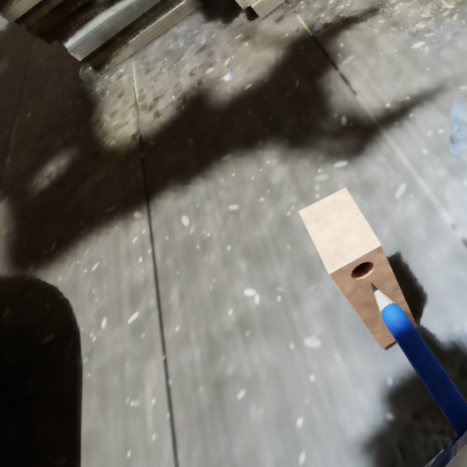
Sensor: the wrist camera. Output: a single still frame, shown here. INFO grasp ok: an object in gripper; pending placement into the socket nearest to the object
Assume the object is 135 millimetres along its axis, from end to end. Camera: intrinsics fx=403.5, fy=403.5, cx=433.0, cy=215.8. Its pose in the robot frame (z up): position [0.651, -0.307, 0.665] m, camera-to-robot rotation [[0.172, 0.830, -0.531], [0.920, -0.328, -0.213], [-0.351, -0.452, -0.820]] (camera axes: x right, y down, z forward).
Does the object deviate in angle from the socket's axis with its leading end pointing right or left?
left

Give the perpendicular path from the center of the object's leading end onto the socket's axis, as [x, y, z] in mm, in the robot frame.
[-0.8, 2.0, 9.5]

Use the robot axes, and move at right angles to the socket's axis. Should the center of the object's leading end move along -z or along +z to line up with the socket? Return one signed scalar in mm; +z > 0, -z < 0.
+9.5

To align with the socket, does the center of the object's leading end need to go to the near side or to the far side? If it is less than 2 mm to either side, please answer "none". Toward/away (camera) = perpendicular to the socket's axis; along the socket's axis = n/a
near side

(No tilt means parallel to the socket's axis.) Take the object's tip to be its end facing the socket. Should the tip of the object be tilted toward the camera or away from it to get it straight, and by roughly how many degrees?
Away from the camera, 2°

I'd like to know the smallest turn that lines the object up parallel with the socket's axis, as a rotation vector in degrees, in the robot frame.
[1, -3, -4]

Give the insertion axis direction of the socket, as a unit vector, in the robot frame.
[-0.93, -0.37, 0.00]

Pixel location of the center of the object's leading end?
(371, 283)

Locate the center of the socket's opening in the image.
(362, 270)

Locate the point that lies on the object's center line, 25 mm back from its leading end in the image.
(408, 339)

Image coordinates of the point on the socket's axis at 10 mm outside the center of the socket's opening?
(375, 293)

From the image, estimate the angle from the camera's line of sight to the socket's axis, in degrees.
56

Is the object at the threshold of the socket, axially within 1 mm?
yes

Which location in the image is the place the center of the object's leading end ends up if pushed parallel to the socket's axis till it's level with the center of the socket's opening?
(371, 283)
